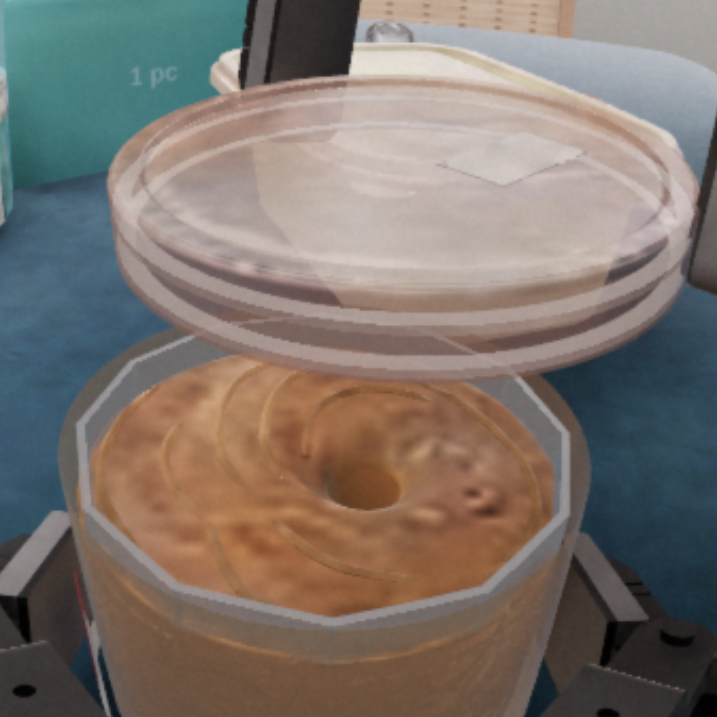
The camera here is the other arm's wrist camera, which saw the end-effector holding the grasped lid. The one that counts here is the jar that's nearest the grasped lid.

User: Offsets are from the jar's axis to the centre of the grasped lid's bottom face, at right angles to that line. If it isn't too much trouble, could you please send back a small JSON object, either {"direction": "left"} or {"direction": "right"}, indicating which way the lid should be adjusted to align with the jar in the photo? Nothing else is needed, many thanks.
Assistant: {"direction": "left"}

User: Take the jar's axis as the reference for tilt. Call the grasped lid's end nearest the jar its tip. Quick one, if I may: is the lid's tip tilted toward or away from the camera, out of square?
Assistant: Away

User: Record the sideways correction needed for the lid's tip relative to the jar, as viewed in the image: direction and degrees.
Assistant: Left, 3°

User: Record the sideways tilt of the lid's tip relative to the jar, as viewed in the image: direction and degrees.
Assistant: Right, 3°

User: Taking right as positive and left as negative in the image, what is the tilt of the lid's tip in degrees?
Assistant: 3°

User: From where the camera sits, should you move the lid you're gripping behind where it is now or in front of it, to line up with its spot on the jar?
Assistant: In front

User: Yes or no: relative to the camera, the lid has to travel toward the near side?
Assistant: Yes
